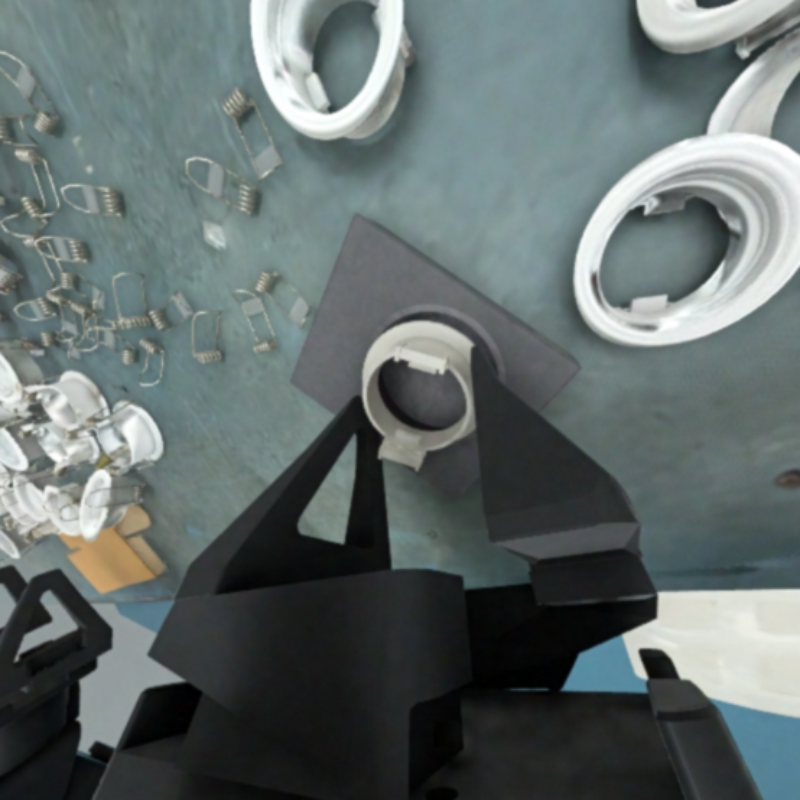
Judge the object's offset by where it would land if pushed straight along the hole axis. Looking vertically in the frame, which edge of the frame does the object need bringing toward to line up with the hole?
The top edge
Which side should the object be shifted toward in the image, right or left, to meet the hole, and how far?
Right, 1.4 mm
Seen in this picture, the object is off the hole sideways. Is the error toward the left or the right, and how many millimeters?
Toward the left, 1.4 mm
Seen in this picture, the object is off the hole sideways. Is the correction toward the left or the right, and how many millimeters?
Toward the right, 1.4 mm
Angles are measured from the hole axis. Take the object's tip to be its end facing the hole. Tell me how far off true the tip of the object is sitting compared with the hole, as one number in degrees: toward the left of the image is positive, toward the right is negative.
4°
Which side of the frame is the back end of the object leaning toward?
Right
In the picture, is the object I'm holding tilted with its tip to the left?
Yes
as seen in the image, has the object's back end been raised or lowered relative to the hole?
it's been lowered.
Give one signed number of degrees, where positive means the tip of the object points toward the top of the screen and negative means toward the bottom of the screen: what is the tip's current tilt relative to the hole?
3
